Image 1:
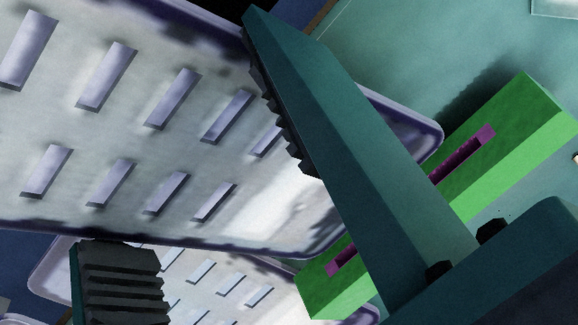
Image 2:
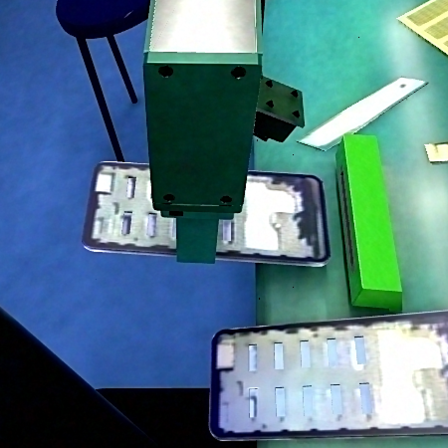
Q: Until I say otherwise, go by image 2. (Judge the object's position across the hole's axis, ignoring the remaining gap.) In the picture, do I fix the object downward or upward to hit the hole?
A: Fix it upward in the picture.

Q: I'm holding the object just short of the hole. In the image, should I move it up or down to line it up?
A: up

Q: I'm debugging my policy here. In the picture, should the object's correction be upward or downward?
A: Upward

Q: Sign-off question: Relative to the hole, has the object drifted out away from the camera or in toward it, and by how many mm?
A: Out away from the camera, 0.7 mm

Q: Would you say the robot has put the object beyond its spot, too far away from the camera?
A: Yes
